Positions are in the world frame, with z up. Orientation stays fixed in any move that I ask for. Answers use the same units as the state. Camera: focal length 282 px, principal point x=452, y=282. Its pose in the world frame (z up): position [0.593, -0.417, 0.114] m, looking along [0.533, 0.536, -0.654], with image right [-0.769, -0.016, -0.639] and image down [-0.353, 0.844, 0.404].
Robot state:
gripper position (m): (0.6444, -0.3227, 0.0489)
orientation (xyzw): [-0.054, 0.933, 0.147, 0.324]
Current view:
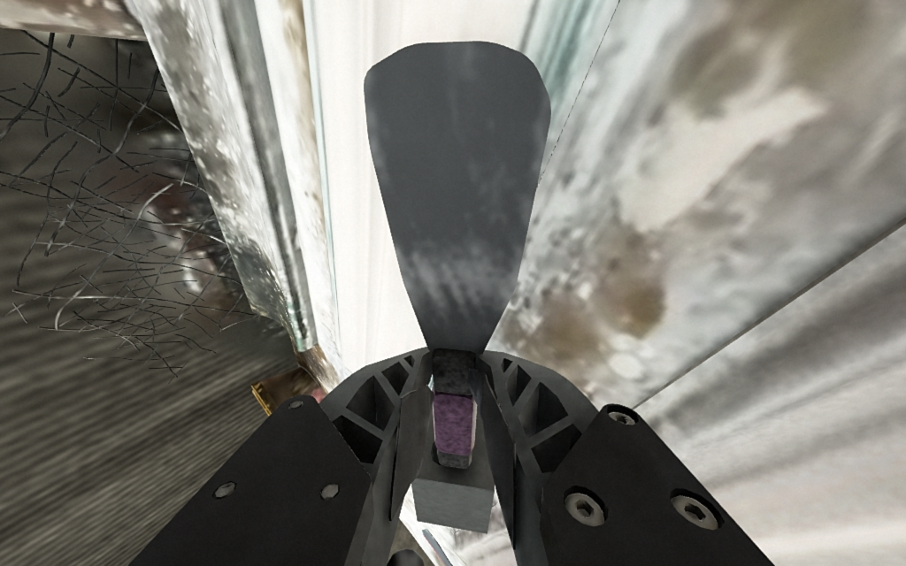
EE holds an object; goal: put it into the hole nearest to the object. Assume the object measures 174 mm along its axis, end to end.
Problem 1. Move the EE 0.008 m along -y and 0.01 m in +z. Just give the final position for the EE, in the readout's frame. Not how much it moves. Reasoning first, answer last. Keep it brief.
Now at (0.6444, -0.3227, 0.0489)
Move by (0.0000, -0.0080, 0.0100)
x: 0.6444 + 0.0000 = 0.6444
y: -0.3227 - 0.0080 = -0.3307
z: 0.0489 + 0.0100 = 0.0589
Final answer: (0.6444, -0.3307, 0.0589)

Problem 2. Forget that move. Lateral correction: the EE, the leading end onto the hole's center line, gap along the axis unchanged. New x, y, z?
(0.6488, -0.3226, 0.0468)

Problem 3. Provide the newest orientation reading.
[-0.054, 0.933, 0.147, 0.324]
